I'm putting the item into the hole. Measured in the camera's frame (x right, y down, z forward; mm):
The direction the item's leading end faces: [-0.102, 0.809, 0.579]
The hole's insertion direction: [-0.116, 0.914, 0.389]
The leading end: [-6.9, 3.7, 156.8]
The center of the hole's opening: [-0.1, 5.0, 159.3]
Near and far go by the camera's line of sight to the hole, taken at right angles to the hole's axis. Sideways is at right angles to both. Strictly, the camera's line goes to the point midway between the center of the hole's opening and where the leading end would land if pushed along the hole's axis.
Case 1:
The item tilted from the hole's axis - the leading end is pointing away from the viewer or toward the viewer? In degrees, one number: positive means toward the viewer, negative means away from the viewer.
-12
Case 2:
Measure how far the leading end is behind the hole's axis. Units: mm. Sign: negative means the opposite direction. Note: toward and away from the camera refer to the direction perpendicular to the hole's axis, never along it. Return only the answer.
-2.1
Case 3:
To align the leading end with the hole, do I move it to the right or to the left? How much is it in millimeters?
right, 6.9 mm
